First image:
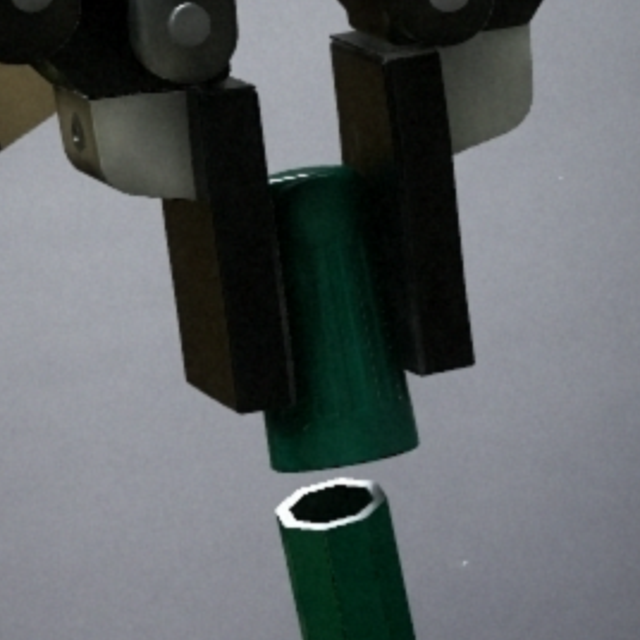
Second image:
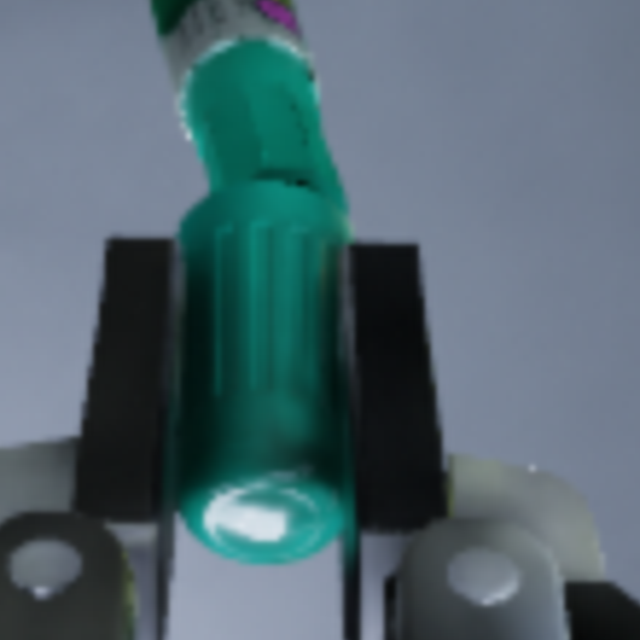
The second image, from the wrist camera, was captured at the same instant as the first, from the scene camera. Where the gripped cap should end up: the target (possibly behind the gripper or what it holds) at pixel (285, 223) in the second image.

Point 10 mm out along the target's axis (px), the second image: [298, 271]
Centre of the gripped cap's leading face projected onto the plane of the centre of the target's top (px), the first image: [352, 498]
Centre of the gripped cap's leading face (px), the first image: [344, 458]
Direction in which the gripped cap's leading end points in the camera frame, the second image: [0.06, -0.59, 0.80]

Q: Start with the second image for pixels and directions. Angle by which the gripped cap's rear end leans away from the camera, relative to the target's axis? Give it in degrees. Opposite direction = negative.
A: 14

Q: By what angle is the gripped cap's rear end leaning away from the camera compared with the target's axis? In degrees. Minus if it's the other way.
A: 14
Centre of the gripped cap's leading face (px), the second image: [265, 245]
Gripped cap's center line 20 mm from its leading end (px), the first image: [316, 285]
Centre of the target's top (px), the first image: [331, 503]
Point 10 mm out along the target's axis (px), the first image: [315, 425]

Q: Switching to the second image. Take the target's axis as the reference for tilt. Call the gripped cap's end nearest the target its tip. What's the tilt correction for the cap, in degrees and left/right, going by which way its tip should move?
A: 10° left

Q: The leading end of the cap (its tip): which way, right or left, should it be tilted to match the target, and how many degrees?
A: Left, 10°
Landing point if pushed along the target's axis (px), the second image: [259, 221]
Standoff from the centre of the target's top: 5.1 mm

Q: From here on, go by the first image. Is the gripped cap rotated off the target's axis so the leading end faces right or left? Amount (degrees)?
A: 2 deg left

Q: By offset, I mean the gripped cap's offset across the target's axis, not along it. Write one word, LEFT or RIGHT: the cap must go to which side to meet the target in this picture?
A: LEFT

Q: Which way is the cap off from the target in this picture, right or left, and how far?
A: Right, 2.6 mm

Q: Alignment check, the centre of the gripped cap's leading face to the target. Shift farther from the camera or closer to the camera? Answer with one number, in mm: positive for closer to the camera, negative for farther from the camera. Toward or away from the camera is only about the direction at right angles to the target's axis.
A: 0.3
